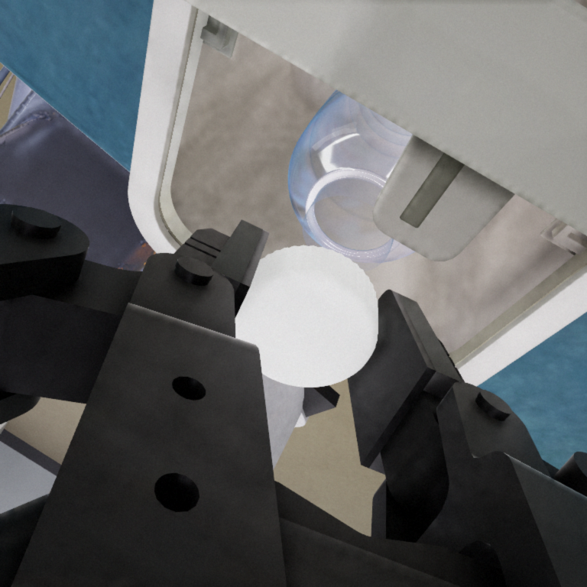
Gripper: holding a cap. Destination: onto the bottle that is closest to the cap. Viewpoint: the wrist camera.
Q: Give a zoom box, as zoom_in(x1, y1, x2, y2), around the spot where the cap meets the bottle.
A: zoom_in(180, 120, 530, 470)
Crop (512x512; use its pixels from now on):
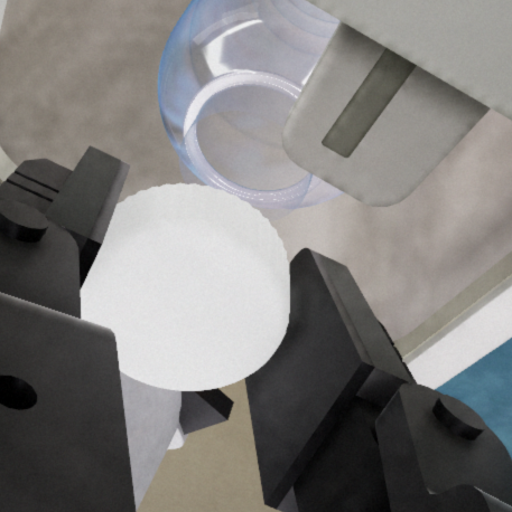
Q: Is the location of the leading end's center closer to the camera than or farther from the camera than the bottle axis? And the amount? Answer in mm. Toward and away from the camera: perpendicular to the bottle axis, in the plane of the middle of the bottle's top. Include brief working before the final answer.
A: Leading end at (186, 273), bottle at (255, 143)
Gap along the axis ≈ 41.0 mm
Pushed straight on, it lands at (251, 135)
Its miss has a component of 6.0 px closer to the camera
Scale that way ≈ 4.22 px/mm
Offset = 6.0 / 4.22 = 1.4 mm
Answer: Closer, 1.4 mm
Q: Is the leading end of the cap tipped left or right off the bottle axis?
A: Left
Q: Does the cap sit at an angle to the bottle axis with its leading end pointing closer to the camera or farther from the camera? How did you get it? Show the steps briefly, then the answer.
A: Leading end at (186, 273)
10 mm back along its center line: (180, 311)
If it were straight, that would be at (165, 318)
The difference has a component of 10.3 px closer to the camera
At about 4.34 px/mm, that's 10.3 / 4.34 = 2.4 mm
Its back end leans asin(2.4 / 10) = 14° that way, so its leading end points farther from the camera
Answer: Farther
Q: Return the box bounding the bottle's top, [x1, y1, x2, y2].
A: [182, 71, 333, 205]
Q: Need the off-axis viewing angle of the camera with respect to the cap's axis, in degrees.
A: 34°
